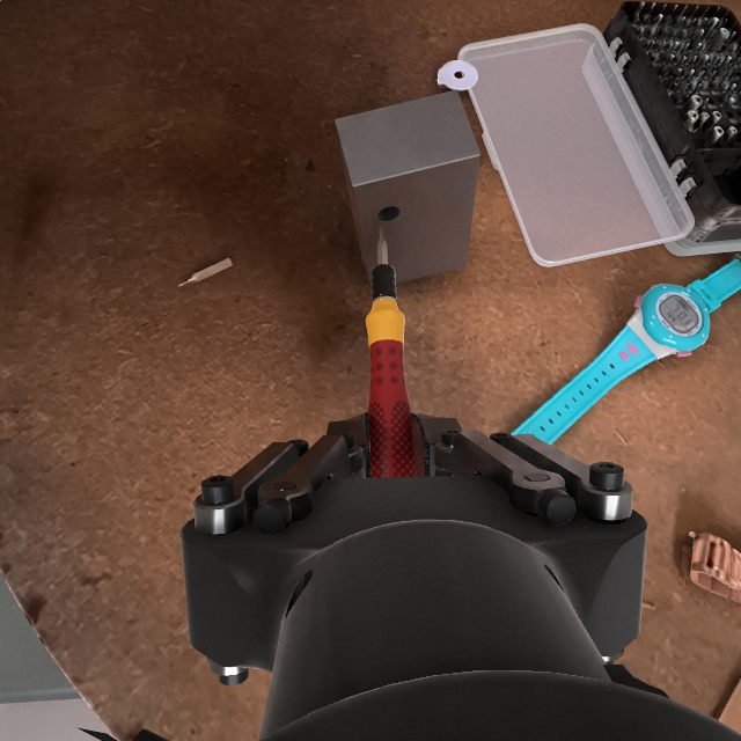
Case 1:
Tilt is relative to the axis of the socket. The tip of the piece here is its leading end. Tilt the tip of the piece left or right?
Left
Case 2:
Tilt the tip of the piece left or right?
Left
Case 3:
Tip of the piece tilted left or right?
Right
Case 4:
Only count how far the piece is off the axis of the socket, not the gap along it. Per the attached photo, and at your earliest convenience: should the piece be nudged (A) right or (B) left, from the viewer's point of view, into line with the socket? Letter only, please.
A
